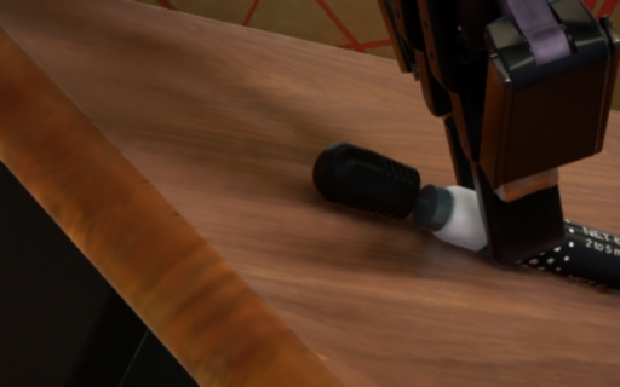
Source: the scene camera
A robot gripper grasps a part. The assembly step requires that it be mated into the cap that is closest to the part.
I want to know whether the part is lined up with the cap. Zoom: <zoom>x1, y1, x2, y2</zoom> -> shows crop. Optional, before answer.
<zoom>330, 100, 500, 270</zoom>
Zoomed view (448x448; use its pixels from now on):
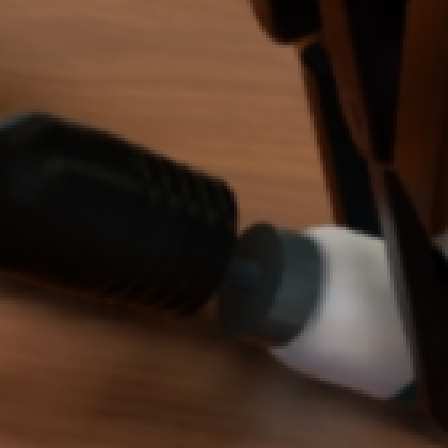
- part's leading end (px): (221, 270)
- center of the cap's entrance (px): (196, 248)
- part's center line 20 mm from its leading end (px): (372, 317)
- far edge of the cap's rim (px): (164, 237)
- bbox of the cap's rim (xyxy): [159, 184, 235, 311]
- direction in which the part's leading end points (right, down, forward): [-0.84, -0.25, -0.48]
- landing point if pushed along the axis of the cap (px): (187, 260)
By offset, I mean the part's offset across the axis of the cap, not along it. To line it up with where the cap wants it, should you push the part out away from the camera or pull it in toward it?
Pull in
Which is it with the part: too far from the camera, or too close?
Too far from the camera, 1.1 mm.
